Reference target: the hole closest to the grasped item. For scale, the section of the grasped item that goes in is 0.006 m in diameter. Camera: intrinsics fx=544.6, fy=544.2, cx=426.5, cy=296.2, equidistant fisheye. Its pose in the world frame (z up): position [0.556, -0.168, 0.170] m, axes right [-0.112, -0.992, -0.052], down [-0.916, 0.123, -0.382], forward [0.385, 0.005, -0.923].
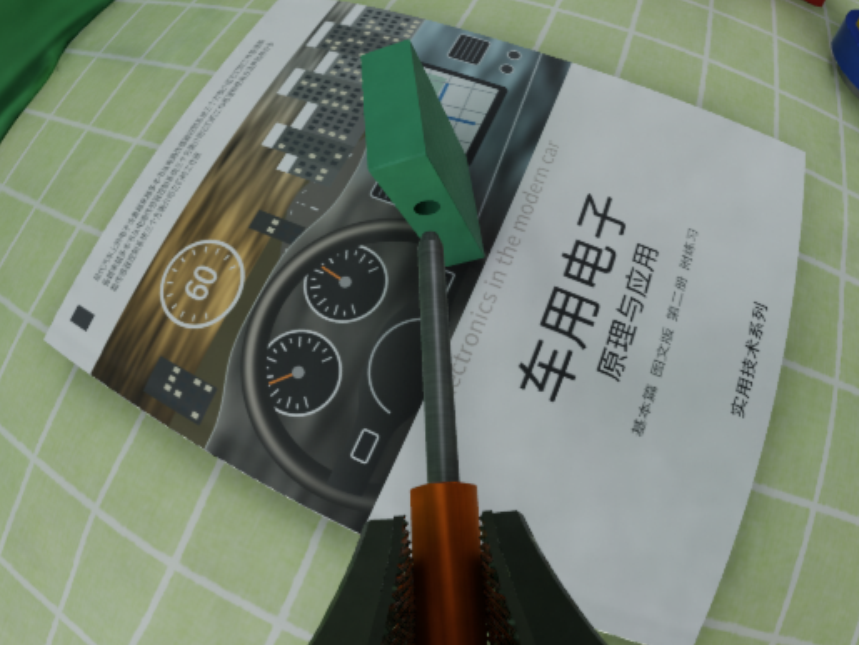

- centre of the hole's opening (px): (427, 207)
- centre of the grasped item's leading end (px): (429, 236)
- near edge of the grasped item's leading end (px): (429, 229)
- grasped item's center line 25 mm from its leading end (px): (435, 327)
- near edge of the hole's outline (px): (426, 200)
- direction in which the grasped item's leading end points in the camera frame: [-0.04, -0.83, 0.56]
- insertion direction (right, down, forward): [-0.11, -0.92, 0.39]
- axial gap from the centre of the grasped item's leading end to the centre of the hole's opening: 9.1 mm
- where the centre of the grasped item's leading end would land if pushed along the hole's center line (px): (425, 204)
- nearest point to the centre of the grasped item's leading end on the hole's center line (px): (431, 239)
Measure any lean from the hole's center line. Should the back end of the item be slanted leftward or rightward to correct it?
It should be slanted rightward.
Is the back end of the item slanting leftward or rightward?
It slants leftward.
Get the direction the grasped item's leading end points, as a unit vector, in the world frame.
[0.98, -0.06, -0.20]
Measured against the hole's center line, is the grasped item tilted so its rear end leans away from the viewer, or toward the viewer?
toward
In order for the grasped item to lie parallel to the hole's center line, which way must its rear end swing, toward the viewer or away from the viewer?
away
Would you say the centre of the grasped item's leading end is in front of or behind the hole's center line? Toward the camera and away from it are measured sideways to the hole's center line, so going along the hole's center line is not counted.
in front
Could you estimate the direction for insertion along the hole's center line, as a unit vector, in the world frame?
[1.00, 0.00, 0.00]
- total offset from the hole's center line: 1.7 mm
